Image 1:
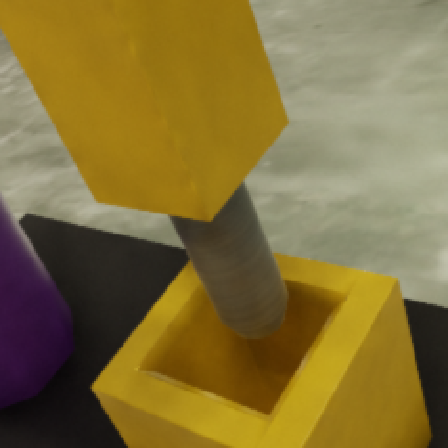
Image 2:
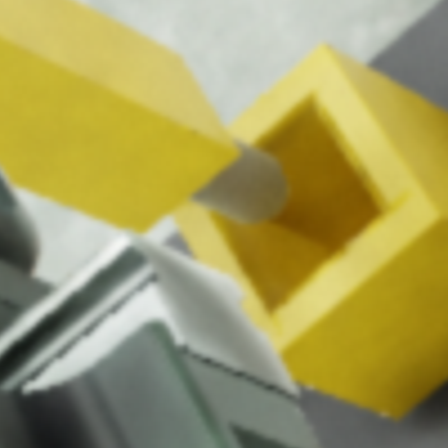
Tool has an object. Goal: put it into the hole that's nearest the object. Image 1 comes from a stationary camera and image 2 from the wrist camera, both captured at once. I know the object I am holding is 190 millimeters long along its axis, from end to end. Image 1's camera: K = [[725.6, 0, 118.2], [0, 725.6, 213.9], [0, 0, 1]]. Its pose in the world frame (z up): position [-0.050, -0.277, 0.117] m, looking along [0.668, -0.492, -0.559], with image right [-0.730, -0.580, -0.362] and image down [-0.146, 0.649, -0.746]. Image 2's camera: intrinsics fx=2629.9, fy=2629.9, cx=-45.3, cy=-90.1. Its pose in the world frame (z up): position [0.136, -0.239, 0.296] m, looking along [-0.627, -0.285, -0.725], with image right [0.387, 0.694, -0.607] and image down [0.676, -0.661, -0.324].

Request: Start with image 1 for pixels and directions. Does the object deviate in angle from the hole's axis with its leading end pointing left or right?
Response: Right

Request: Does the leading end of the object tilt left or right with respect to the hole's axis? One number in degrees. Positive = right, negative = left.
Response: +2

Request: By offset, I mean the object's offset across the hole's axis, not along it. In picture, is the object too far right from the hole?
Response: Yes

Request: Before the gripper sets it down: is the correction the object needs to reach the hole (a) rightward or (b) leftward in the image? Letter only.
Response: b

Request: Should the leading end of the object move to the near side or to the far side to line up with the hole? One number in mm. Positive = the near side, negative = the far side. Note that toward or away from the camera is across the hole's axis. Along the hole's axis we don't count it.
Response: -0.4

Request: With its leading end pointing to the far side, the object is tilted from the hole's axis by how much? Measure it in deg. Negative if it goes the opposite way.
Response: -1
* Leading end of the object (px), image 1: (259, 320)
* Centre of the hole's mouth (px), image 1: (239, 332)
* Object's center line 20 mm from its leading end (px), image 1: (198, 181)
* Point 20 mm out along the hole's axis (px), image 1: (184, 197)
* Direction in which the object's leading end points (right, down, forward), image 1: [0.40, 0.74, 0.54]
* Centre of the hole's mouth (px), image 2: (292, 202)
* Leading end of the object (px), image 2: (266, 194)
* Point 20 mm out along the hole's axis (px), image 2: (192, 154)
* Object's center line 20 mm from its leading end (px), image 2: (171, 149)
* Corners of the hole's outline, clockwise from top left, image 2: (201, 193), (312, 96), (387, 211), (271, 310)
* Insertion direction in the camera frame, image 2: [0.61, 0.32, 0.73]
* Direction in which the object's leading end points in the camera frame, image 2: [0.58, 0.31, 0.75]
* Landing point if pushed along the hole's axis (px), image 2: (272, 196)
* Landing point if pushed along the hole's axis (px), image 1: (262, 327)
